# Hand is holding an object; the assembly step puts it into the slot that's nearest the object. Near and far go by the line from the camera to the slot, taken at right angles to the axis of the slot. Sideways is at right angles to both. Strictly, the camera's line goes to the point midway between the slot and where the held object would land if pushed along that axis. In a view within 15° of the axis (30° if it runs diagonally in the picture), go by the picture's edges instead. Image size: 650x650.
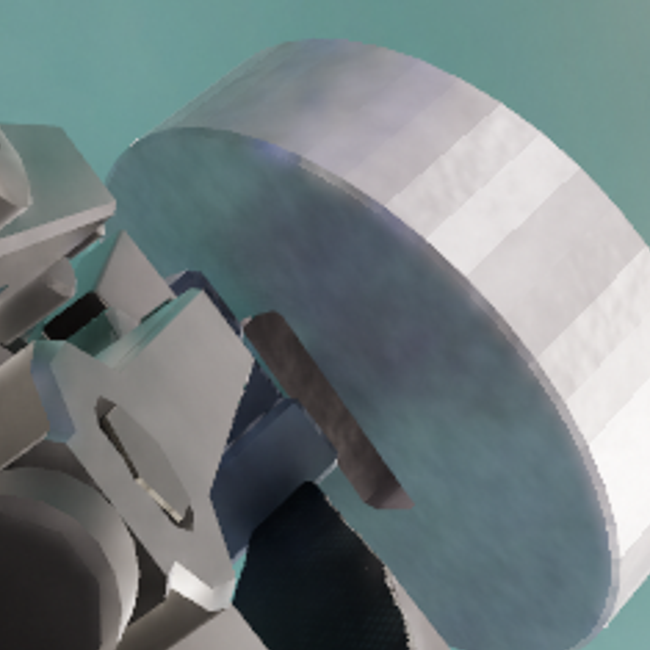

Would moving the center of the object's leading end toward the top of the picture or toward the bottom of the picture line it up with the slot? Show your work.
Leading end at (257, 364), slot at (325, 413)
Gap along the axis ≈ 4.0 mm
Pushed straight in, it lands at (279, 345)
Its miss has a component of 81.9 px toward the top of the picture
Scale that way ≈ 8.2 px/mm
Offset = 81.9 / 8.2 = 10.0 mm
Final answer: Down

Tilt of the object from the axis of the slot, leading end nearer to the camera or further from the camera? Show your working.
Leading end at (257, 364)
10 mm back along its center line: (197, 417)
If it were straight, that would be at (200, 415)
The difference has a component of 4.1 px further from the camera
At about 3.36 px/mm, that's 4.1 / 3.36 = 1.2 mm
Its rear end leans asin(1.2 / 10) = 7° that way, so its leading end points nearer to the camera
Final answer: Nearer

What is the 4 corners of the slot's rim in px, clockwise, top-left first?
(235, 320), (277, 309), (417, 509), (369, 509)

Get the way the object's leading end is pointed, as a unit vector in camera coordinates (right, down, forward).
[0.72, -0.62, 0.31]
